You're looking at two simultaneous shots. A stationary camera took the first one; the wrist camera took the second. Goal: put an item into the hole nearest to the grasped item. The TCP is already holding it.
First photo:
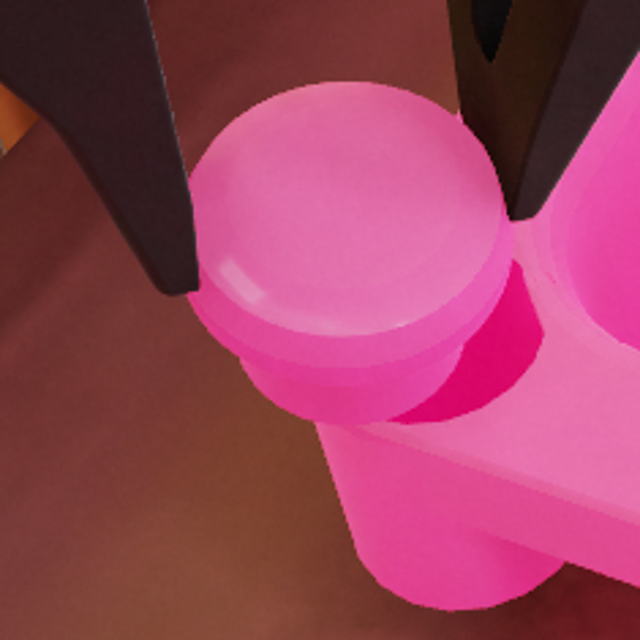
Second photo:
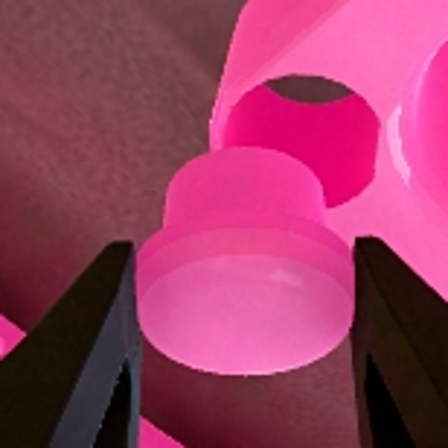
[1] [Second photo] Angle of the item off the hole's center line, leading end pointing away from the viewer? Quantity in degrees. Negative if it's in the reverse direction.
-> -10
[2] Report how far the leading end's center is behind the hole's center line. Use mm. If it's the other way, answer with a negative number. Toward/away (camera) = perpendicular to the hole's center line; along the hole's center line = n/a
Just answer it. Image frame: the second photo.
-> +4.7
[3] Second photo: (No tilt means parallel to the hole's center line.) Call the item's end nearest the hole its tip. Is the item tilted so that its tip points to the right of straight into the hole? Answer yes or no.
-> no
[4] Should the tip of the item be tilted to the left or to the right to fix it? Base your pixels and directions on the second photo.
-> The tip should be tilted to the right.
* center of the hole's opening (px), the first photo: (430, 328)
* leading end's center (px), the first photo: (351, 322)
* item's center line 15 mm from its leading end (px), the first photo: (347, 234)
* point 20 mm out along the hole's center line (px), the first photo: (398, 192)
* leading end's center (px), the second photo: (244, 202)
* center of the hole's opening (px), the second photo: (303, 146)
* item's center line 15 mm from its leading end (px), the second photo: (245, 288)
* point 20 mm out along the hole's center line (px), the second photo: (294, 233)
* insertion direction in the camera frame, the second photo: [0.09, -0.44, 0.89]
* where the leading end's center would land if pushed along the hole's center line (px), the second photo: (251, 165)
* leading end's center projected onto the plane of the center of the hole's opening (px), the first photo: (368, 381)
